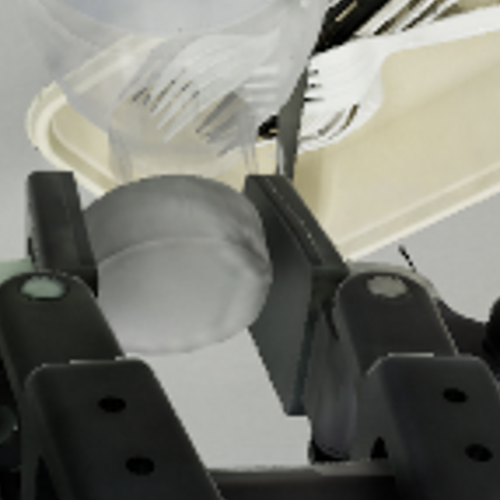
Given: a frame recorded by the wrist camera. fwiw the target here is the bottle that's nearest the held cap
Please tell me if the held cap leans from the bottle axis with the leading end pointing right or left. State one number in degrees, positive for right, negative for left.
-6
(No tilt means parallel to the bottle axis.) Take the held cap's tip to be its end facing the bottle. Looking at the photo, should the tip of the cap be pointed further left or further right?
It should be pointed further right.
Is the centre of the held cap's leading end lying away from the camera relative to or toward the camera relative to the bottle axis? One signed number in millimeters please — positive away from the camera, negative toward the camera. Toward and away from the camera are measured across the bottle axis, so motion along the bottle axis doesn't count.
-3
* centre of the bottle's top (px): [184, 174]
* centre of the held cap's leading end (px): [163, 237]
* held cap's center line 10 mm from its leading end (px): [171, 291]
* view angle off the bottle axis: 50 degrees
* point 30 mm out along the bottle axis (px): [191, 334]
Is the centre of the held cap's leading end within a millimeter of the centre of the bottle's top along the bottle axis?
no
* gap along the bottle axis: 15 mm
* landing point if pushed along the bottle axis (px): [161, 163]
